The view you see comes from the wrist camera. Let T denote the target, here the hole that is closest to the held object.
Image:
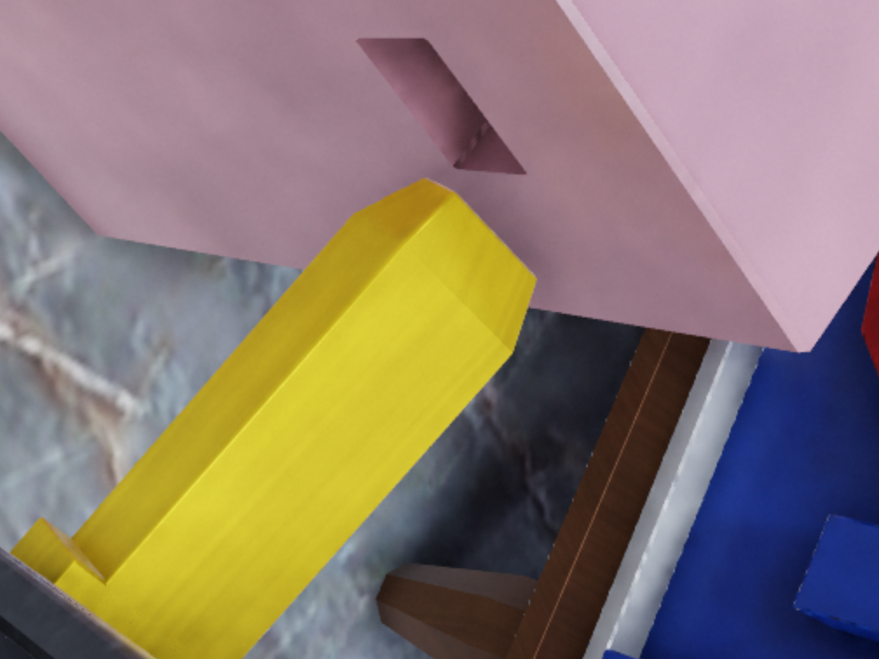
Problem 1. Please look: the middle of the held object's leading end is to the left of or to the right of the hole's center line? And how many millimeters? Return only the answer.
Right, 7 mm
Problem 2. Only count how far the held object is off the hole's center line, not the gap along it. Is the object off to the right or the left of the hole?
It's off to the right.
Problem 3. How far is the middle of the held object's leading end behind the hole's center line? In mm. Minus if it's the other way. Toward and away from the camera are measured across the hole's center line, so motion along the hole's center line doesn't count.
-3
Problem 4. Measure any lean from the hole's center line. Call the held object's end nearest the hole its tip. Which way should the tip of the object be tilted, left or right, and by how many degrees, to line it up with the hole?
Left, 5 degrees
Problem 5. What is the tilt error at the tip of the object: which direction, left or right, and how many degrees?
Right, 5°
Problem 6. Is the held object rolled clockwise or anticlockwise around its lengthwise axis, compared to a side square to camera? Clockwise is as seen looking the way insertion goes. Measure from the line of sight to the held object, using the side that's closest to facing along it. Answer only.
Clockwise
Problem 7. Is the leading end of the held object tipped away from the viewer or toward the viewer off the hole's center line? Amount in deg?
Toward, 15°
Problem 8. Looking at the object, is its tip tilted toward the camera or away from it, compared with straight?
toward
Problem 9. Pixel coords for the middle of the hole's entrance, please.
(441, 106)
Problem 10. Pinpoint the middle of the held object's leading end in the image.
(482, 227)
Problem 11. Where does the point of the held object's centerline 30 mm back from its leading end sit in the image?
(190, 560)
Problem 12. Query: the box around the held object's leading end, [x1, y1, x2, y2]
[417, 169, 547, 285]
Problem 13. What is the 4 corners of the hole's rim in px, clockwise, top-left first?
(353, 37), (426, 37), (528, 175), (454, 169)
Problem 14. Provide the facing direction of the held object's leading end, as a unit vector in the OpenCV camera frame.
[0.65, -0.75, -0.08]
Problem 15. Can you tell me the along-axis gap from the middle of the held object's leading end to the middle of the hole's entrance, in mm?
7 mm
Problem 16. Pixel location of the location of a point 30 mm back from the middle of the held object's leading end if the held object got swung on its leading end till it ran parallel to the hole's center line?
(224, 578)
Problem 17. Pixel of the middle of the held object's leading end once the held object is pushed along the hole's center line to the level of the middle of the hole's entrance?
(537, 152)
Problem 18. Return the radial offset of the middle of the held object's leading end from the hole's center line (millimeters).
8 mm
